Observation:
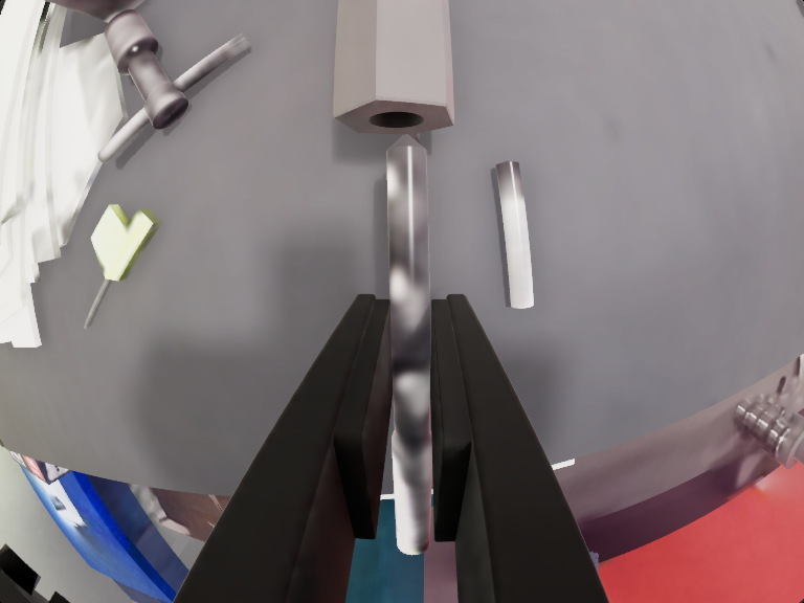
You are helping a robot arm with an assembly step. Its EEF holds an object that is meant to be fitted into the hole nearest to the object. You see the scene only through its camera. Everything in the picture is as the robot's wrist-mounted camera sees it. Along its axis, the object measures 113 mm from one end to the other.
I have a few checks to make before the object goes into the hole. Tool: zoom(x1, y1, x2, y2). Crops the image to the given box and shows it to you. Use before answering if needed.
zoom(280, 60, 530, 310)
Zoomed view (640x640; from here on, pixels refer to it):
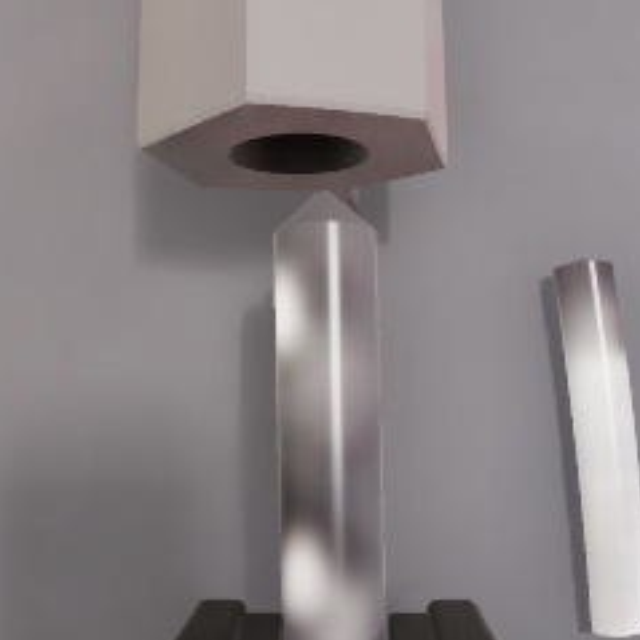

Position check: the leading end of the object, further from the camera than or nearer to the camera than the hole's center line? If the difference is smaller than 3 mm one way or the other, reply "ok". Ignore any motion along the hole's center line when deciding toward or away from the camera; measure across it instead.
ok

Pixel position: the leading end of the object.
[323, 192]

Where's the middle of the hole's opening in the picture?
[298, 155]

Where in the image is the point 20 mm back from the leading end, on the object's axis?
[329, 439]

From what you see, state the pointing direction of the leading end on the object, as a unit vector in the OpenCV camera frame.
[-0.02, -0.98, -0.21]

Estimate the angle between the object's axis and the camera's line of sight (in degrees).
74

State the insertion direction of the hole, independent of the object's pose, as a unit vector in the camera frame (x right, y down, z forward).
[-0.01, -0.98, -0.21]

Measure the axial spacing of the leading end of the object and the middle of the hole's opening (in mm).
3.7

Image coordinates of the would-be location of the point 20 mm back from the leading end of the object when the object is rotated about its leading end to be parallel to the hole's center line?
[325, 439]

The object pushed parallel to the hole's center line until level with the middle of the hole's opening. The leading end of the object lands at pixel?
[323, 149]
